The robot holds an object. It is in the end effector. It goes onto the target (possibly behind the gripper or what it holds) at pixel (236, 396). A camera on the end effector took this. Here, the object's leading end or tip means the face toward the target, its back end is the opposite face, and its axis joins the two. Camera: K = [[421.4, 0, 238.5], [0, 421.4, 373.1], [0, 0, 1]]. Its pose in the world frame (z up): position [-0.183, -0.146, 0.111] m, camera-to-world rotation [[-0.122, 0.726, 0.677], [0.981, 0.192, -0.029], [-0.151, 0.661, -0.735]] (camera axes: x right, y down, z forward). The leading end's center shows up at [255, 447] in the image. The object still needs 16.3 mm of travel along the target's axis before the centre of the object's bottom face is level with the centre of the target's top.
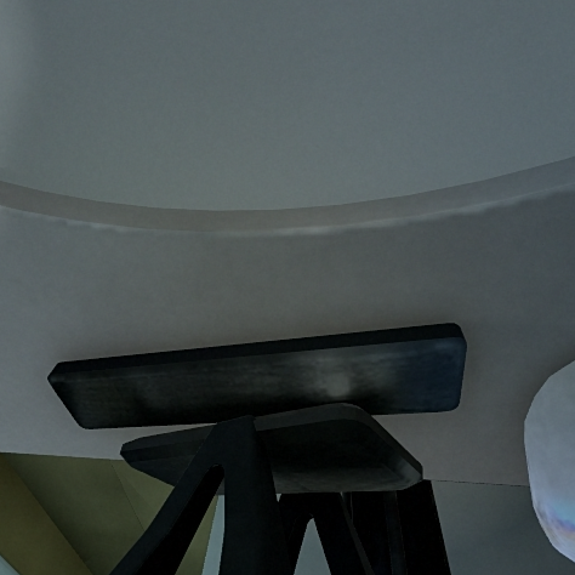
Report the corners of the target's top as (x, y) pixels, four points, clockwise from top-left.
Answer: [43, 380], [467, 342], [457, 414], [80, 432]
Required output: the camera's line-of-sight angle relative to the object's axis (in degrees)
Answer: 69
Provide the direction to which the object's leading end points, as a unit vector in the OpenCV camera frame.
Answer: [0.19, -0.85, 0.50]
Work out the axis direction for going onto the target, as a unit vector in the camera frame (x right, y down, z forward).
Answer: [0.15, -0.66, 0.74]
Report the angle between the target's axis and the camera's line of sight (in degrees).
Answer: 46
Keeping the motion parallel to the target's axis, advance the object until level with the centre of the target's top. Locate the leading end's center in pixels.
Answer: [260, 410]
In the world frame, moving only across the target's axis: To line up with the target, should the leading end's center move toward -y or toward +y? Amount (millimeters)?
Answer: 9.1 mm -y
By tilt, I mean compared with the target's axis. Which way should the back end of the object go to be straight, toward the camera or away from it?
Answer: Toward the camera, by 18°.
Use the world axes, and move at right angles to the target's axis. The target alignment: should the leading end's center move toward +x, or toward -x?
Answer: -x
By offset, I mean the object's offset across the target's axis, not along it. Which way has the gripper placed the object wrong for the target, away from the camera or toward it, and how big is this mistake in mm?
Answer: Away from the camera, 4.8 mm.
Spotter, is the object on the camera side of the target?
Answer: No
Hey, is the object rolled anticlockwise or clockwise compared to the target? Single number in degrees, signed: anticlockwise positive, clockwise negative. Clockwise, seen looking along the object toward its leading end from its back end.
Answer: 23
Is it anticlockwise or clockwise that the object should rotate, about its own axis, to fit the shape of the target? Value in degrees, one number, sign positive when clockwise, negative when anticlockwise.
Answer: 23
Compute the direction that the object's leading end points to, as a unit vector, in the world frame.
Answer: [-0.30, 0.01, -0.95]
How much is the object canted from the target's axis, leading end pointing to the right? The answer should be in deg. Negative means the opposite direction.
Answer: 1
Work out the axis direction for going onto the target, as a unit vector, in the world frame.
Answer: [0.00, 0.00, -1.00]
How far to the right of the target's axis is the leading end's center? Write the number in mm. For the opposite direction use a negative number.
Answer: 9.1
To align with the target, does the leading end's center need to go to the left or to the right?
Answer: Left
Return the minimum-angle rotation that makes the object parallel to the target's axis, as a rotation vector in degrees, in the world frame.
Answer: [0, -18, 0]
